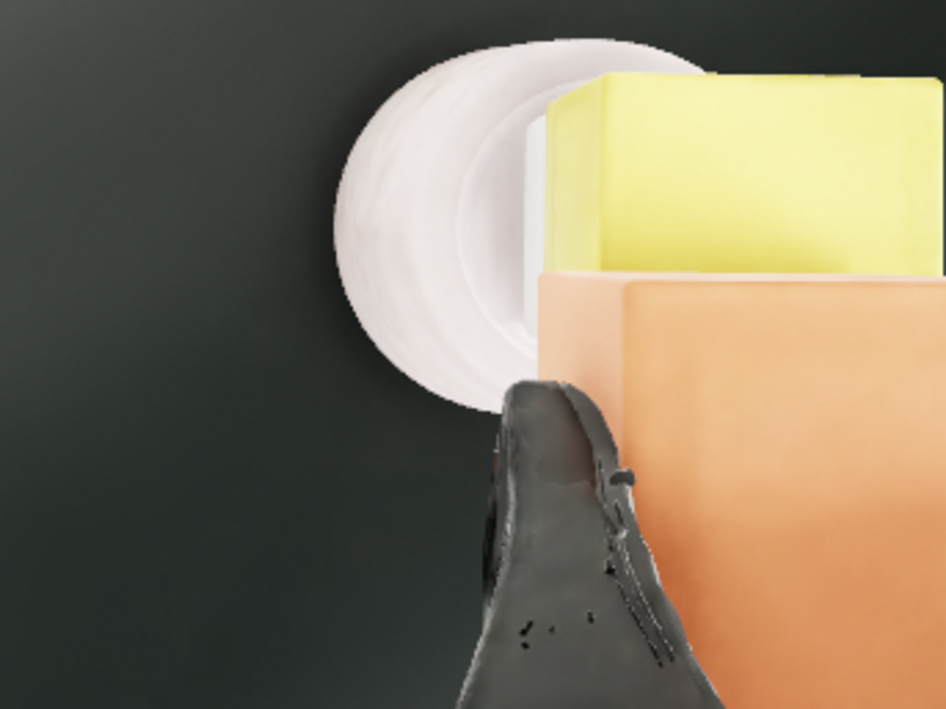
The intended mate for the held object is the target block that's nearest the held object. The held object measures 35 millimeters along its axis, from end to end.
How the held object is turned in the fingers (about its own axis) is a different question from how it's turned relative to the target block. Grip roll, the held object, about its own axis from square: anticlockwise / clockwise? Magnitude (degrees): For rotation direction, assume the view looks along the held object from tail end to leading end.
anticlockwise, 1°

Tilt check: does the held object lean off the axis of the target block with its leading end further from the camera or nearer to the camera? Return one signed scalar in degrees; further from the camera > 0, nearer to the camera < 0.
-1

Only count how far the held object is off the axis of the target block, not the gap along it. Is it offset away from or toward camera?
Toward

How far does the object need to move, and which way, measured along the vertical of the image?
21 mm toward the top

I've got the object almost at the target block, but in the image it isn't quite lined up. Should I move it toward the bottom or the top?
top
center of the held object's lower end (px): (713, 450)
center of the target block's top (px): (772, 244)
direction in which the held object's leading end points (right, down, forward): [0.04, 0.05, 1.00]
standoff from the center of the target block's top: 3 mm
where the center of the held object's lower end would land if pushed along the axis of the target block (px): (704, 445)
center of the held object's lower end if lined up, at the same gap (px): (783, 244)
